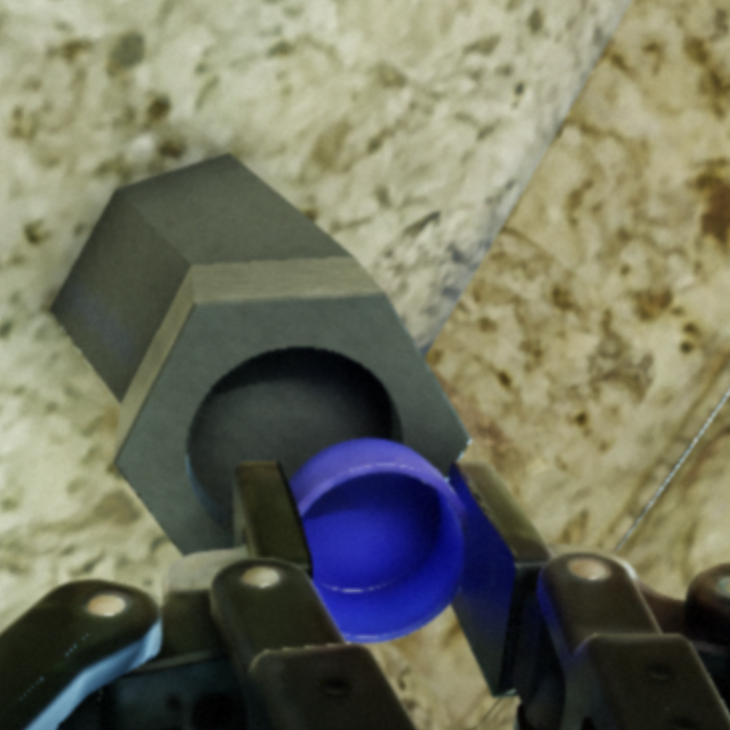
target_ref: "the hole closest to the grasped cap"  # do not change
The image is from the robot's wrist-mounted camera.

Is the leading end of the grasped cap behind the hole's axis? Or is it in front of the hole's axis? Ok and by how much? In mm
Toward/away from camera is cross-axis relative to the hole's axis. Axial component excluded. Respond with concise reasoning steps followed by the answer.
Leading end at [359, 517], hole at [295, 452]
Gap along the axis ≈ 4.3 mm
Pushed straight in, it lands at [355, 506]
Its miss has a component of 70.9 px away from the viewer
Scale that way ≈ 5.56 px/mm
Offset = 70.9 / 5.56 = 12.8 mm
Answer: behind, 12.8 mm
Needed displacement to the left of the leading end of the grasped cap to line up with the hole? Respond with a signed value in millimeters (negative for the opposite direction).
6.5
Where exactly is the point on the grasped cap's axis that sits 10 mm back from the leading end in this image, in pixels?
[371, 541]
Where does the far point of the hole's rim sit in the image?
[327, 544]
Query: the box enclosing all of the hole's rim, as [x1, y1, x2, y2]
[186, 347, 403, 549]
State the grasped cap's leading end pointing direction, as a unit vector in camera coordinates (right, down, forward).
[-0.05, -0.31, 0.95]
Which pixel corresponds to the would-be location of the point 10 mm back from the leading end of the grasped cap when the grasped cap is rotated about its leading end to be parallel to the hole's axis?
[370, 544]
